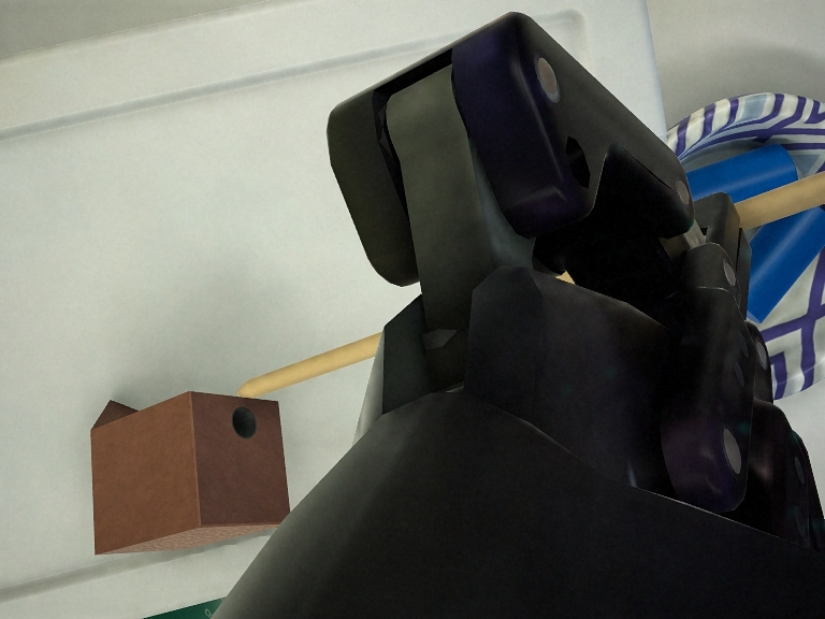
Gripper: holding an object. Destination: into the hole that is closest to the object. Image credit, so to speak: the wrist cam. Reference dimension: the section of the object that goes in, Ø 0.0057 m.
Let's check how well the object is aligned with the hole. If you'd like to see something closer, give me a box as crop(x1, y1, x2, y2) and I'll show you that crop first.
crop(180, 330, 310, 460)
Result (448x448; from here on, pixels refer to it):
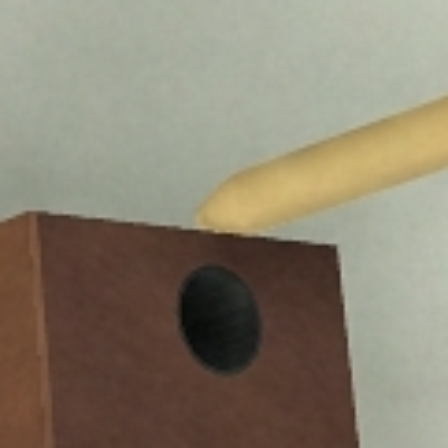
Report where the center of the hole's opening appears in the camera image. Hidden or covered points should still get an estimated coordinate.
(219, 320)
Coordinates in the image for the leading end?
(203, 217)
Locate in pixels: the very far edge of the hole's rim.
(254, 306)
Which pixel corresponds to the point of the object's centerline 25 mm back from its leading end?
(421, 141)
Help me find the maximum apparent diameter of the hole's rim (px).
103 px
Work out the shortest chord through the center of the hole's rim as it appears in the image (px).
75 px
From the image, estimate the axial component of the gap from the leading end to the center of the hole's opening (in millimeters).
5.8 mm
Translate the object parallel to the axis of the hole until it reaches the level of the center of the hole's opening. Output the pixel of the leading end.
(157, 235)
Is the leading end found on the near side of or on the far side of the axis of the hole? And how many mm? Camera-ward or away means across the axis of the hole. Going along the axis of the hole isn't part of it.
Near side, 3.6 mm
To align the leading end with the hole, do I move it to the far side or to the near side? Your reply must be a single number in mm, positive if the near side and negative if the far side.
-3.6
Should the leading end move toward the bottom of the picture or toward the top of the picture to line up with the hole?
Down
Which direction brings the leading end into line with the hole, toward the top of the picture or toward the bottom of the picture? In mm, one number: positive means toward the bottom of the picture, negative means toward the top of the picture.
8.8
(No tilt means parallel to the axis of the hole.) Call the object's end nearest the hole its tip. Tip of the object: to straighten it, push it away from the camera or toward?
Away
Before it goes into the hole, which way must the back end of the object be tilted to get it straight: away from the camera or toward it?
The back end must be tilted 3° toward the camera.
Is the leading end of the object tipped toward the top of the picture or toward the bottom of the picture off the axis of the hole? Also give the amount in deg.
Up, 1°
